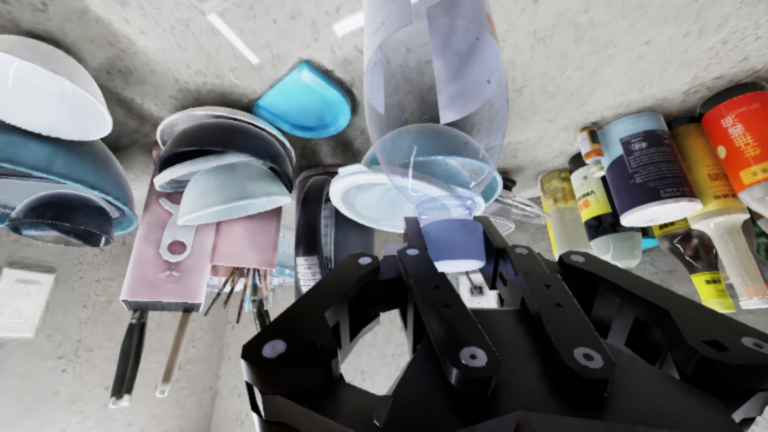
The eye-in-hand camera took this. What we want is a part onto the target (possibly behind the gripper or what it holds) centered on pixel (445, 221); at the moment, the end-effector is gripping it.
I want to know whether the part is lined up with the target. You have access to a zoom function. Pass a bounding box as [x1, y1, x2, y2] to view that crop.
[380, 180, 510, 310]
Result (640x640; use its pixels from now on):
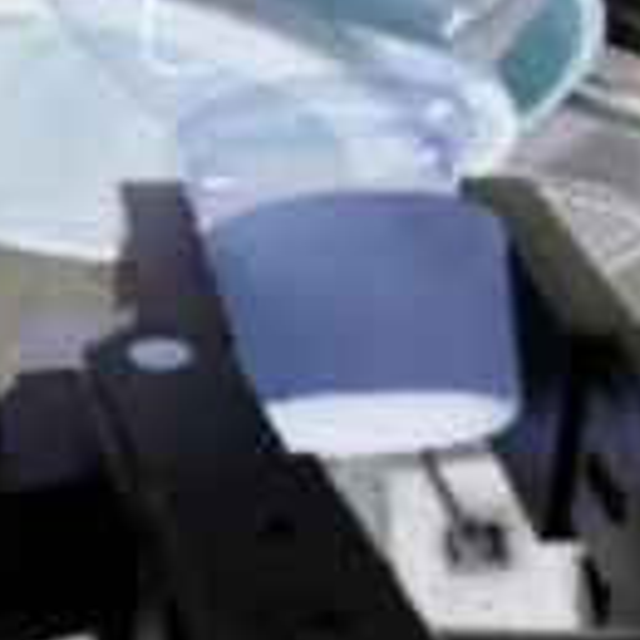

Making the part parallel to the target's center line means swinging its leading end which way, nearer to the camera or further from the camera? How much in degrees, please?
further, 1 degree

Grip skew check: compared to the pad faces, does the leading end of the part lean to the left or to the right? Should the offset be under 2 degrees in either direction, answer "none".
none

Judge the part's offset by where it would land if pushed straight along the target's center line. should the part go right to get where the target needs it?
no

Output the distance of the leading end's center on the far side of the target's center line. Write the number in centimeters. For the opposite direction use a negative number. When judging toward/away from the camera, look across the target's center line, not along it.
0.2
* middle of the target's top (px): [322, 202]
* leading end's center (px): [345, 241]
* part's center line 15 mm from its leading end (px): [358, 390]
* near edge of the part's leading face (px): [340, 189]
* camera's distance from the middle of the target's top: 16.0 cm
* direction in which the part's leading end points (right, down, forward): [-0.01, -0.93, 0.35]
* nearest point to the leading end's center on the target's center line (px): [326, 236]
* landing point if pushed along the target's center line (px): [341, 207]
